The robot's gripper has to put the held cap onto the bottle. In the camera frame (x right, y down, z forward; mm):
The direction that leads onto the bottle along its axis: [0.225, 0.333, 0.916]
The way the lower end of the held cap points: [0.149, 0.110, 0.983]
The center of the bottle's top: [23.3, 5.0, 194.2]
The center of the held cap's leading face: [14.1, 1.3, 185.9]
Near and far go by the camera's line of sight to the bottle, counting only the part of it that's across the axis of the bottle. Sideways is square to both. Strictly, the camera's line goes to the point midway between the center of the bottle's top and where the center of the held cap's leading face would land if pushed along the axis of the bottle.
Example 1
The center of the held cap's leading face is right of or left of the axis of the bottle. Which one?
left

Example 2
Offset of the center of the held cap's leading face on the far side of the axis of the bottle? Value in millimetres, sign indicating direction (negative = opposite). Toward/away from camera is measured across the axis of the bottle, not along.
3

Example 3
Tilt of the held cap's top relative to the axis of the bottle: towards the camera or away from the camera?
towards
